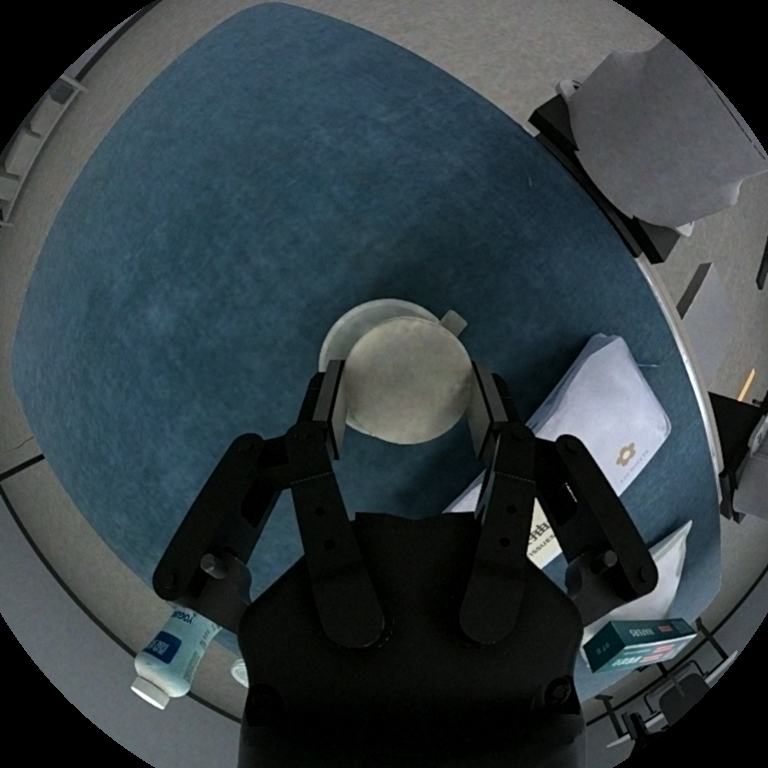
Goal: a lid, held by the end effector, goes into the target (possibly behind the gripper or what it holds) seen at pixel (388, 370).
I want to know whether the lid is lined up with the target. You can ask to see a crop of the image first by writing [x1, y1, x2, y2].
[240, 250, 560, 570]
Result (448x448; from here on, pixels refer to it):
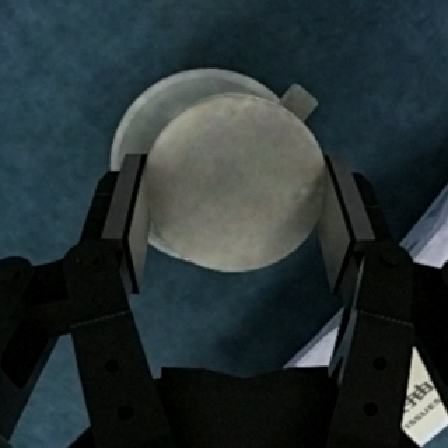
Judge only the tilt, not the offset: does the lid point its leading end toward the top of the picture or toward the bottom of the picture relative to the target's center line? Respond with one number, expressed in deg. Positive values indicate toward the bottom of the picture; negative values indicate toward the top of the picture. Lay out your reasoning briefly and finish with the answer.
Leading end at (233, 172)
10 mm back along its center line: (234, 181)
If it were straight, that would be at (234, 177)
The difference has a component of 3.6 px toward the bottom of the picture
At about 3.19 px/mm, that's 3.6 / 3.19 = 1.1 mm
Its tail end leans asin(1.1 / 10) = 6° that way, so its leading end points toward the top of the picture
So: -6
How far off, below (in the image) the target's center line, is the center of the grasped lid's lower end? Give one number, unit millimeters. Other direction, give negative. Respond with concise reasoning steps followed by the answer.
Leading end at (233, 172), target at (207, 169)
Gap along the axis ≈ 14.8 mm
Pushed straight in, it lands at (232, 166)
Its miss has a component of 2.6 px toward the top of the picture
Scale that way ≈ 2.71 px/mm
Offset = 2.6 / 2.71 = 1.0 mm
So: -1.0
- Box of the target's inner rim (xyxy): [117, 77, 298, 255]
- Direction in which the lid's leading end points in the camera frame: [0.03, -0.29, 0.96]
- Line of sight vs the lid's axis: 15 degrees
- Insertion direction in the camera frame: [0.04, -0.18, 0.98]
